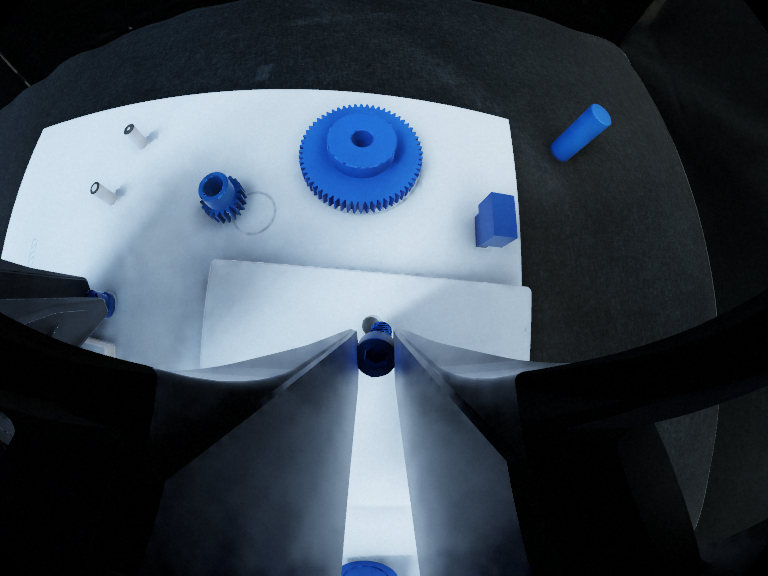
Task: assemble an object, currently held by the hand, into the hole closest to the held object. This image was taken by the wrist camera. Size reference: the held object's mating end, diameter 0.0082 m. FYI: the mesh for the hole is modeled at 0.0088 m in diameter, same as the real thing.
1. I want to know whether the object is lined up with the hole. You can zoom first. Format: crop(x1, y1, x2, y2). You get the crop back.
crop(320, 290, 420, 390)
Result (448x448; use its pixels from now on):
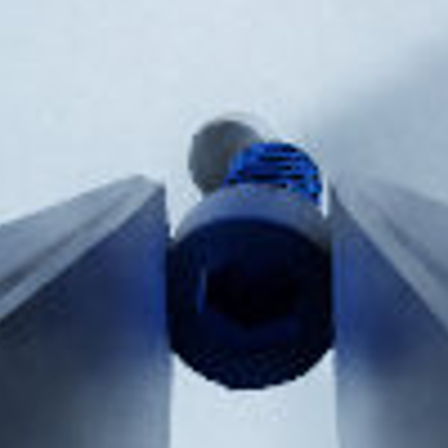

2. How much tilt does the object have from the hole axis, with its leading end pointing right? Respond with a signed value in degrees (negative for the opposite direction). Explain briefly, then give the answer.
Leading end at (274, 185)
20 mm back along its center line: (256, 264)
If it were straight, that would be at (302, 181)
The difference has a component of 43.8 px left
At about 13.77 px/mm, that's 43.8 / 13.77 = 3.2 mm
Its tail end leans asin(3.2 / 20) = 9° that way, so its leading end points right
Answer: 9

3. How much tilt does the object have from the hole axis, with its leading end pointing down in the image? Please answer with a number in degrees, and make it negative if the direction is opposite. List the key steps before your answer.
Leading end at (274, 185)
20 mm back along its center line: (256, 264)
If it were straight, that would be at (302, 181)
The difference has a component of 83.3 px down in the image
At about 13.79 px/mm, that's 83.3 / 13.79 = 6.0 mm
Its tail end leans asin(6.0 / 20) = 17° that way, so its leading end points up in the image
Answer: -17

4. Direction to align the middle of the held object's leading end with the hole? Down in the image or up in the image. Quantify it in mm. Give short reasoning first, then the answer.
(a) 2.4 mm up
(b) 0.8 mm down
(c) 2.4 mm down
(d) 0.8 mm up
Leading end at (274, 185), hole at (237, 160)
Gap along the axis ≈ 9.9 mm
Pushed straight in, it lands at (263, 186)
Its miss has a component of 25.4 px down in the image
Scale that way ≈ 10.74 px/mm
Offset = 25.4 / 10.74 = 2.4 mm
Answer: a
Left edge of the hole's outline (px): (189, 160)
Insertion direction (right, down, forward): [-0.11, 0.15, 0.98]
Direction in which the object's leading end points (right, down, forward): [0.06, -0.16, 0.99]
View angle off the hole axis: 5°
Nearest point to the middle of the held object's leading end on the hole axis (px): (246, 157)
